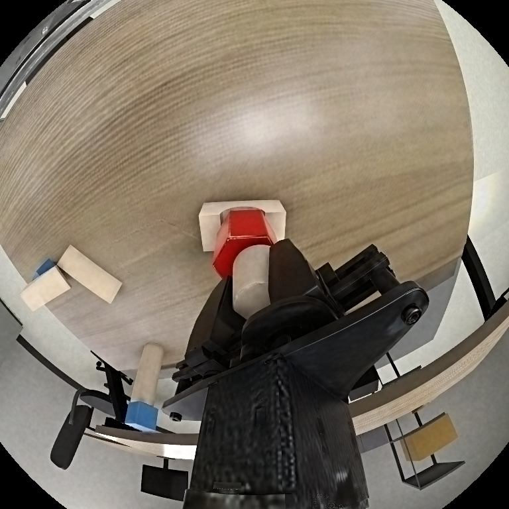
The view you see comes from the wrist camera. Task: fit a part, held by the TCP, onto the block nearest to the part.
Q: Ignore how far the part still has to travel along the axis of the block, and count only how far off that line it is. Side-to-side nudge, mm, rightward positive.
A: -5.8 mm
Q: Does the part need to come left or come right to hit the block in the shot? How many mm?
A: Left, 5.8 mm
